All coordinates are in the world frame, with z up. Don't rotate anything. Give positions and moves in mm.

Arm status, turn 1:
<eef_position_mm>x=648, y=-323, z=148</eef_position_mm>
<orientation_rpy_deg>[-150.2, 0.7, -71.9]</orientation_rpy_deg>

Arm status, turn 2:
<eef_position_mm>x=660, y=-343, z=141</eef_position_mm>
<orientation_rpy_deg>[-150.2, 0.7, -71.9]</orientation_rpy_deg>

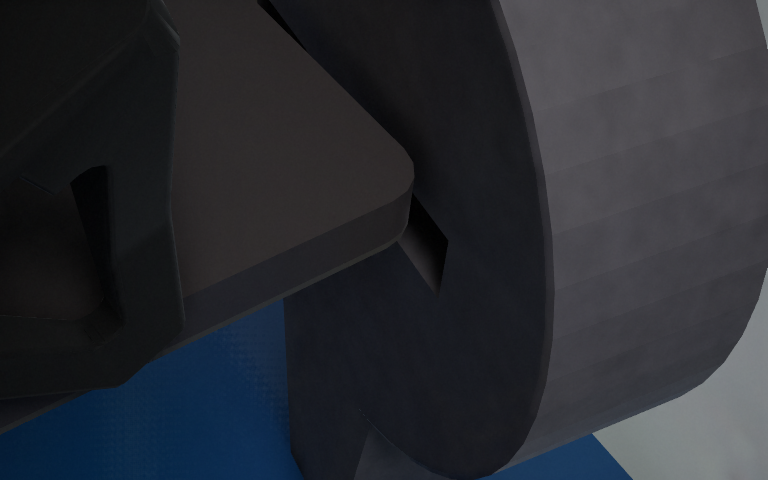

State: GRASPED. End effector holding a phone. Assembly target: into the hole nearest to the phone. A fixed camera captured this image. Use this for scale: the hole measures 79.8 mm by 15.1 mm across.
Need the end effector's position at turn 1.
x=648, y=-323, z=148
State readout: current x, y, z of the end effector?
x=660, y=-343, z=141
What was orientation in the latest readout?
[-150.2, 0.7, -71.9]
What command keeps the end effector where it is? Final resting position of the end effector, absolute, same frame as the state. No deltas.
x=660, y=-343, z=141
